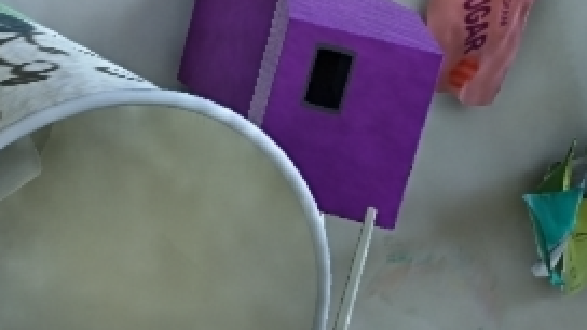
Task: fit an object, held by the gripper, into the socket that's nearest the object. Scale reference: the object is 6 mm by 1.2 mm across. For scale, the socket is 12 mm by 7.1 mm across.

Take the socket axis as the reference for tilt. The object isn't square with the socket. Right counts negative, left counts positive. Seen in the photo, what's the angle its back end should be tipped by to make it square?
-10.4°
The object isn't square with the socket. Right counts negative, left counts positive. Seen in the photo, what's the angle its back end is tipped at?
10.4°
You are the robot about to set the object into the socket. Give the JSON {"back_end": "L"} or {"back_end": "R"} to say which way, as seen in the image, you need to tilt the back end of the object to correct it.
{"back_end": "R"}
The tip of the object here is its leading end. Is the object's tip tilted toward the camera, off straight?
No.
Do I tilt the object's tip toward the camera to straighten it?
Yes.
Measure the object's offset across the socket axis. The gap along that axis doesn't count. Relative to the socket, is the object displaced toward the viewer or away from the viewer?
Toward the viewer
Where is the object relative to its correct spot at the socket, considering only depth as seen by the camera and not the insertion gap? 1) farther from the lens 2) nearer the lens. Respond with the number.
2
